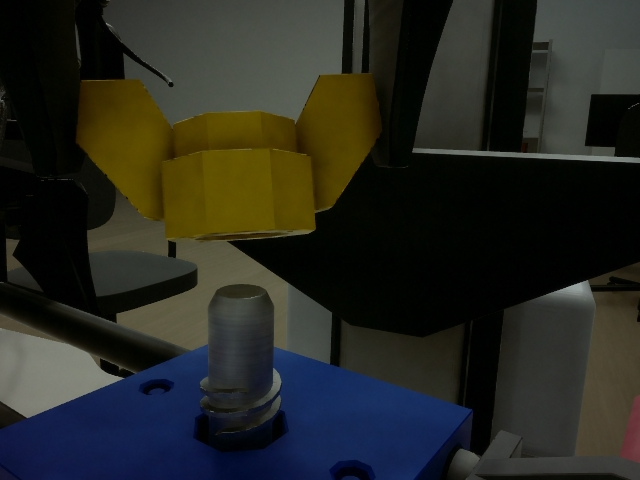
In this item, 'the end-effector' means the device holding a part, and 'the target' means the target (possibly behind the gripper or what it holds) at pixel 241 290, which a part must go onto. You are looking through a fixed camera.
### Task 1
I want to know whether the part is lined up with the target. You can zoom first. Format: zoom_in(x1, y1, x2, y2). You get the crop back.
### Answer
zoom_in(60, 20, 400, 360)
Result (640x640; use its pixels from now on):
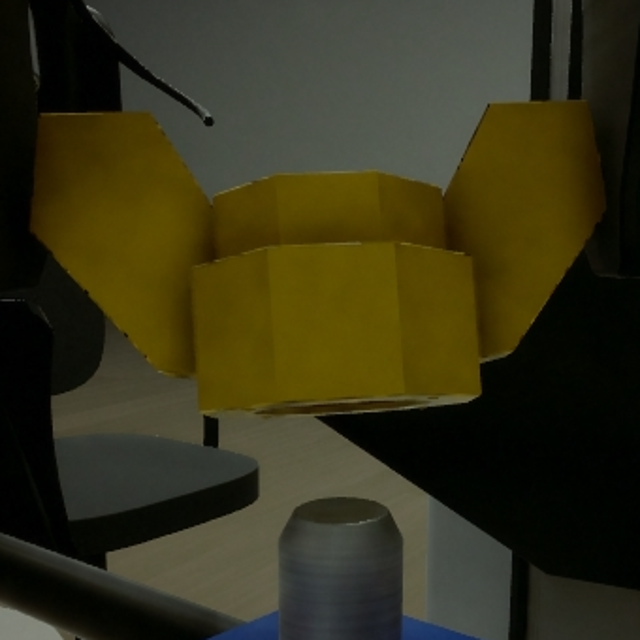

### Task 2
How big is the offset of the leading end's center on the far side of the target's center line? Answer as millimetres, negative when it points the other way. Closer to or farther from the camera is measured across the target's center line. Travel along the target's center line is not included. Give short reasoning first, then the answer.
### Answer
Leading end at (343, 410), target at (341, 509)
Gap along the axis ≈ 12.4 mm
Pushed straight on, it lands at (343, 503)
Its miss has a component of 6.5 px away from the camera
Scale that way ≈ 2.24 px/mm
Offset = 6.5 / 2.24 = 2.9 mm
So: 2.9

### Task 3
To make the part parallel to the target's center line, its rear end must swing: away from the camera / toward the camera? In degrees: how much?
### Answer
14 deg toward

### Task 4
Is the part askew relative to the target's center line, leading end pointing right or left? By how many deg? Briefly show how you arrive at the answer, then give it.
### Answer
Leading end at (343, 410)
30 mm back along its center line: (328, 178)
If it were straight, that would be at (344, 169)
The difference has a component of 16.9 px left
At about 8.05 px/mm, that's 16.9 / 8.05 = 2.1 mm
Its rear end leans asin(2.1 / 30) = 4° that way, so its leading end points right
So: 4 deg right

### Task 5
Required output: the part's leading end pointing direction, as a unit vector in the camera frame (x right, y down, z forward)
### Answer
[0.07, 1.00, -0.04]

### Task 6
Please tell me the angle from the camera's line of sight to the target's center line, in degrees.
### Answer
73

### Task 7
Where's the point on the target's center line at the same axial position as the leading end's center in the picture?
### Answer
(342, 414)
